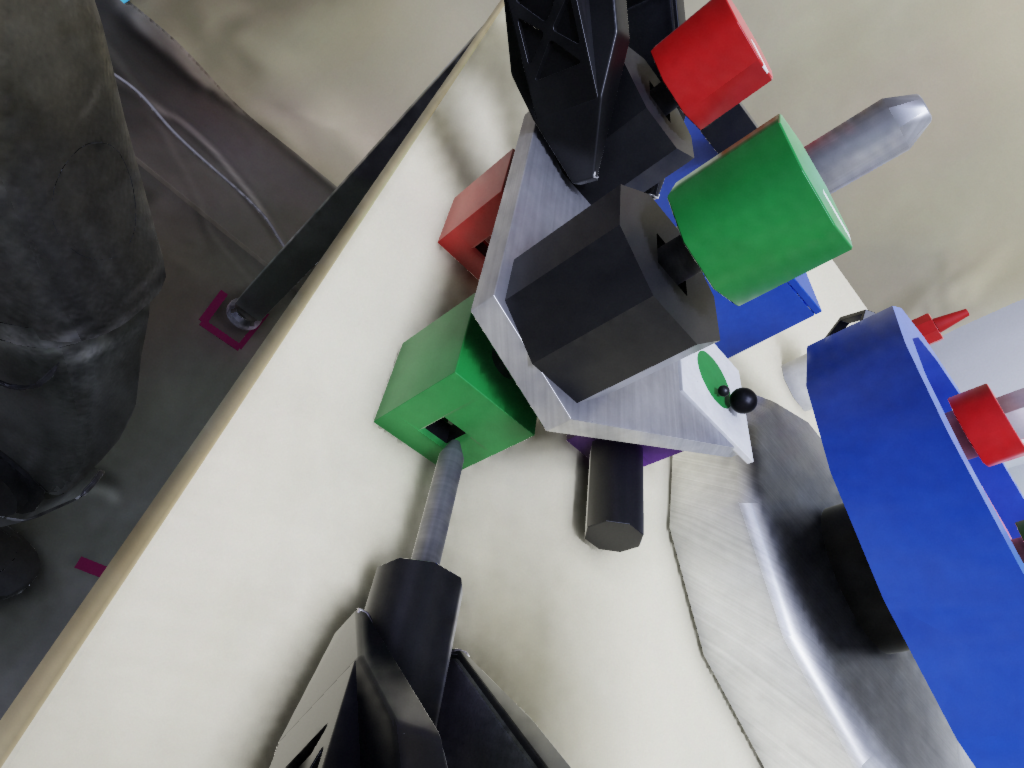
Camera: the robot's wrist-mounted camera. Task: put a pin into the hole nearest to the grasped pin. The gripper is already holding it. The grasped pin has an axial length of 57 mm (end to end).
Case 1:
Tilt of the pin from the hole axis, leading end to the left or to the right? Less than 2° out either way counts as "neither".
neither
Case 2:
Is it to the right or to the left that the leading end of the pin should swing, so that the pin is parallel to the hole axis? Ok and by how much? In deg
0°
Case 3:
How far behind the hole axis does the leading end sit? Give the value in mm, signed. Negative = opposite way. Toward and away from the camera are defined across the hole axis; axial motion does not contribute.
-1.5
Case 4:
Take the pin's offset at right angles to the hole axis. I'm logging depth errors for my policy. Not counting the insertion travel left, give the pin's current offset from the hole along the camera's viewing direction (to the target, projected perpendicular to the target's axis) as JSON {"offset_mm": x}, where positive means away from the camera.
{"offset_mm": -1.5}
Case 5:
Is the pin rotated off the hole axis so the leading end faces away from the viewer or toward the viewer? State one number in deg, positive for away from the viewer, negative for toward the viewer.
0
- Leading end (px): [455, 441]
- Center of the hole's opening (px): [444, 432]
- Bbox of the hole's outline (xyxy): [423, 418, 466, 446]
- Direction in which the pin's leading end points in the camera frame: [0.13, -0.72, 0.68]
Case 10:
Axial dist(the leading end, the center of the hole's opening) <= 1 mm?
No
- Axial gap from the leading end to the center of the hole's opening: 2.7 mm
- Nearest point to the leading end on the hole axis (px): [441, 442]
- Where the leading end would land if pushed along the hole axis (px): [458, 431]
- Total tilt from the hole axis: 1°
